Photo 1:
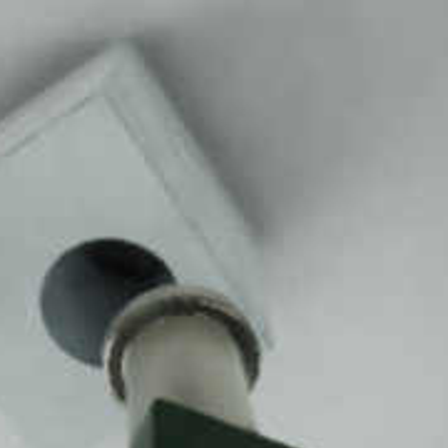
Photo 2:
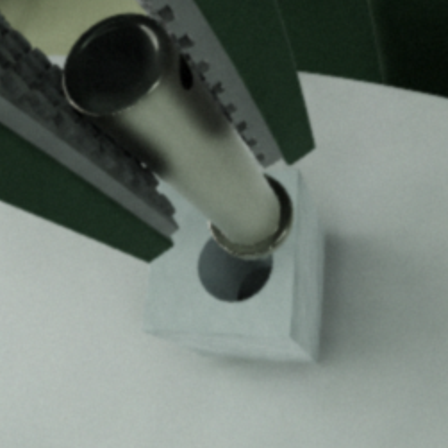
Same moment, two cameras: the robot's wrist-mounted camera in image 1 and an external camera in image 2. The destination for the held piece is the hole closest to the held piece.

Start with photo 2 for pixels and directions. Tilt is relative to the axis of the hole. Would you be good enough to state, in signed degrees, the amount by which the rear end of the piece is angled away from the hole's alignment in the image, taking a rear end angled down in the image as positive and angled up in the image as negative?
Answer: +6°
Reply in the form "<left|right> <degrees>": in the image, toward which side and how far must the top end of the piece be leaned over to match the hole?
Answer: left 2
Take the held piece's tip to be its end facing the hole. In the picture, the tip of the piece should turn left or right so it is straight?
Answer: right
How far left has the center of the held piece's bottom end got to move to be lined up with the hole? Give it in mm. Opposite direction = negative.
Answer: 13.5
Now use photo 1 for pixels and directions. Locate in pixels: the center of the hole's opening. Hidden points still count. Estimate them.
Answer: (110, 306)
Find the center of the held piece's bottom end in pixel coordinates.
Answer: (180, 351)
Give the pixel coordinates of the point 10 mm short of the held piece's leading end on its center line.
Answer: (187, 396)
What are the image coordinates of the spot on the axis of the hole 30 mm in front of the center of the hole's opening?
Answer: (89, 402)
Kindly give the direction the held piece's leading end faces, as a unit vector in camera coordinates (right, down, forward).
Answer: [-0.04, -0.50, 0.87]
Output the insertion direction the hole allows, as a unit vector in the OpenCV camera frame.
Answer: [0.06, -0.44, 0.89]
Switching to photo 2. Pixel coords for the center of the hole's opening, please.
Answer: (234, 263)
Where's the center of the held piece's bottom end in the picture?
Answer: (252, 217)
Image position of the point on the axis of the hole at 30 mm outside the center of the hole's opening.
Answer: (194, 223)
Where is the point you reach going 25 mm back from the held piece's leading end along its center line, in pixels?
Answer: (218, 177)
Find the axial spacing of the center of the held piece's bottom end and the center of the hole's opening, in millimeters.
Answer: 31.1
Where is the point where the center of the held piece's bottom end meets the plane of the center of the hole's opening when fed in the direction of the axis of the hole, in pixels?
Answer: (283, 261)
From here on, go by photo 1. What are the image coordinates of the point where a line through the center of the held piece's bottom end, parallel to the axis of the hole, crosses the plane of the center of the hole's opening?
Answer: (185, 258)
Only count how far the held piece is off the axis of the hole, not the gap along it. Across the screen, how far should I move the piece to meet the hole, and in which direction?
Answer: 10.0 mm to the left
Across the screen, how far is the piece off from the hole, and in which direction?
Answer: 10.0 mm to the right
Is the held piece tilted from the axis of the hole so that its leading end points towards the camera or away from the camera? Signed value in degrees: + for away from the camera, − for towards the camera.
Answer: -3
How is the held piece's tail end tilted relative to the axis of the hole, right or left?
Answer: Right
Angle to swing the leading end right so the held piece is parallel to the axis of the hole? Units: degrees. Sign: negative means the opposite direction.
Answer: 6
